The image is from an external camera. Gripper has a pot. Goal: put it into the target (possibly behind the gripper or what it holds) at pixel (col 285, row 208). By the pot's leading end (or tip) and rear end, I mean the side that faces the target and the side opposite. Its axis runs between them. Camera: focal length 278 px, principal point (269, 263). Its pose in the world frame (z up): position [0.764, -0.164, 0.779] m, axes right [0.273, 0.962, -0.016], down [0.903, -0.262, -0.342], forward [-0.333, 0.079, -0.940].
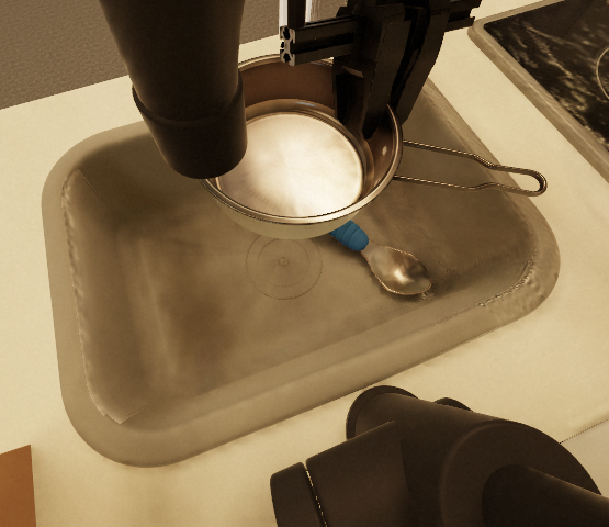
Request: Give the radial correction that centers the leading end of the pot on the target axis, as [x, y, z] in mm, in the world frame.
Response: [22.3, -8.7, 0.0]

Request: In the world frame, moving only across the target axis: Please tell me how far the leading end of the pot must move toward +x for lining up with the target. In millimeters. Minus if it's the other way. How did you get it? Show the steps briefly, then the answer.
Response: Move to the right ≈ -0.3 mm, along [0.35, 0.94, 0.00]
Move away from the viewer ≈ -23.9 mm, along [-0.94, 0.35, 0.00]
x: -0.3 × 0.35 + -23.9 × -0.94 = 22.4 mm
Answer: 22.4

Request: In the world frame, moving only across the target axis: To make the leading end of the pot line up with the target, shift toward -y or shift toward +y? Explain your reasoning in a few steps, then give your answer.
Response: Move to the right ≈ -0.3 mm, along [0.35, 0.94, 0.00]
Move away from the viewer ≈ -23.9 mm, along [-0.94, 0.35, 0.00]
y: -0.3 × 0.94 + -23.9 × 0.35 = -8.6 mm
Answer: -y

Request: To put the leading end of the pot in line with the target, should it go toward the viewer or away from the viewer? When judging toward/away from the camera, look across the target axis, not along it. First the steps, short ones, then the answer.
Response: Leading end at (288, 169), target at (285, 208)
Gap along the axis ≈ 1.3 mm
Pushed straight in, it lands at (288, 170)
Its miss has a component of 37.8 px away from the viewer
Scale that way ≈ 1.58 px/mm
Offset = 37.8 / 1.58 = 23.9 mm
Answer: toward

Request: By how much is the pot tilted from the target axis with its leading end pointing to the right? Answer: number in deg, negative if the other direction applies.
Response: -1

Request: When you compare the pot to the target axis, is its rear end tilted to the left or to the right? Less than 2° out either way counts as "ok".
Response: ok

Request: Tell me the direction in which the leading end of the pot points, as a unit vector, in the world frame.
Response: [-0.01, -0.02, -1.00]

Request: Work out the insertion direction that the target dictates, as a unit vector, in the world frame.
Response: [0.00, 0.00, -1.00]

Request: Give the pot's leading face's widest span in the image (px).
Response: 155 px

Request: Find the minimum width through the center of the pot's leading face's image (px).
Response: 128 px

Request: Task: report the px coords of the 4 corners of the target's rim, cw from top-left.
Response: (50, 157), (396, 53), (571, 270), (95, 475)

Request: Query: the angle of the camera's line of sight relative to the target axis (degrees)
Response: 31°
